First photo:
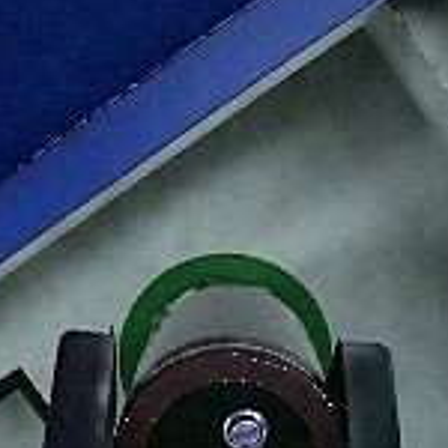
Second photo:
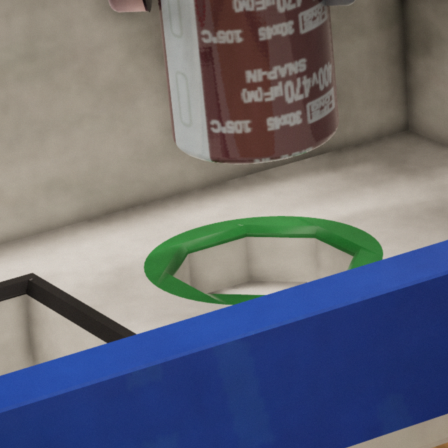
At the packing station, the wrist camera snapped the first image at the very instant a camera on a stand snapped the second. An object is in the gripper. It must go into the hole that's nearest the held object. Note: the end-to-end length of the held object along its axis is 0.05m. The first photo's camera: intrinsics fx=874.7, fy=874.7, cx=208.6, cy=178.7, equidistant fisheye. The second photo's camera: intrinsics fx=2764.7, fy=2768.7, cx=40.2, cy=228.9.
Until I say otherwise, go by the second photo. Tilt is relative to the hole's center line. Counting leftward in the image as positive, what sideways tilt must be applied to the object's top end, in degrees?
-2°
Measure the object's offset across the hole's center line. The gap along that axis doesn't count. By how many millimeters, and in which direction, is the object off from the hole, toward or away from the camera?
4.0 mm away from the camera
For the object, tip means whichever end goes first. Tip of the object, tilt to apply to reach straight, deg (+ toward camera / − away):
2°
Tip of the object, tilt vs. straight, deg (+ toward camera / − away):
-2°
